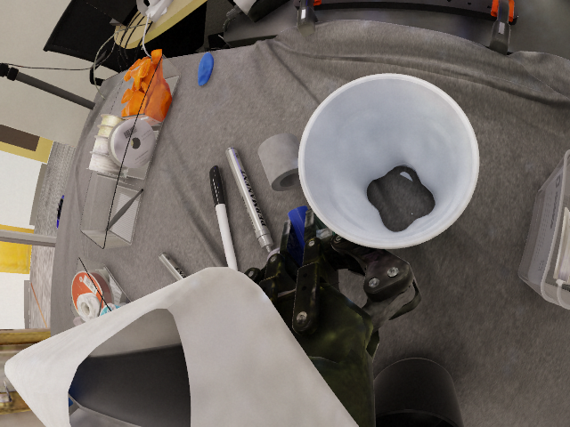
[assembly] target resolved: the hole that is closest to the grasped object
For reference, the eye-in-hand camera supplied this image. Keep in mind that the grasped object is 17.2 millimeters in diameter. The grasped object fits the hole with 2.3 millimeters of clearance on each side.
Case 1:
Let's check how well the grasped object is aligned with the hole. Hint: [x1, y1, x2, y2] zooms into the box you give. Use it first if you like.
[230, 140, 330, 240]
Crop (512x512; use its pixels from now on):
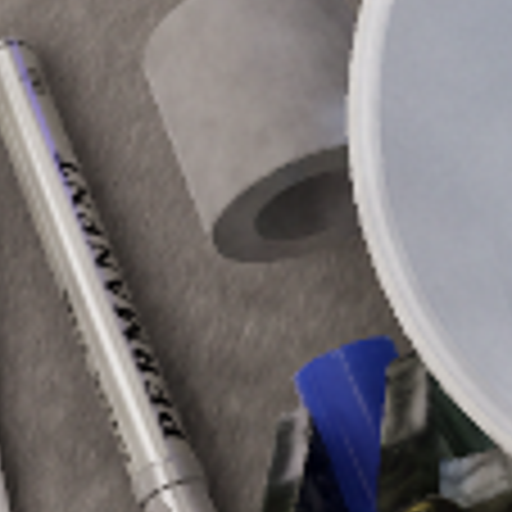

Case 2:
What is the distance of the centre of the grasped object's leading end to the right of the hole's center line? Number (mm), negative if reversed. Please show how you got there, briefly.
Leading end at [341, 357], hole at [316, 205]
Gap along the axis ≈ 27.6 mm
Pushed straight in, it lands at [280, 207]
Its miss has a component of 34.2 px to the left
Scale that way ≈ 6.12 px/mm
Offset = 34.2 / 6.12 = 5.6 mm
Answer: -5.6

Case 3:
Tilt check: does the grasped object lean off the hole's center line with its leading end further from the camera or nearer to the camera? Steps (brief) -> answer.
If it were straight, the grasped object would be seen about 71° from end-on
It's seen about 78° from end-on
Its rear end leans 78 - 71 = 7° further from the camera, so its leading end points nearer to the camera
Answer: nearer

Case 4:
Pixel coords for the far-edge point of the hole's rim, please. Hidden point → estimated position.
[326, 230]

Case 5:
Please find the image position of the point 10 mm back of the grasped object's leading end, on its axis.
[366, 416]

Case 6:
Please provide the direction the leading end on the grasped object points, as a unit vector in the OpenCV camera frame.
[-0.36, -0.91, 0.22]

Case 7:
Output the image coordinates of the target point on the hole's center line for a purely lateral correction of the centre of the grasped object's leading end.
[378, 352]
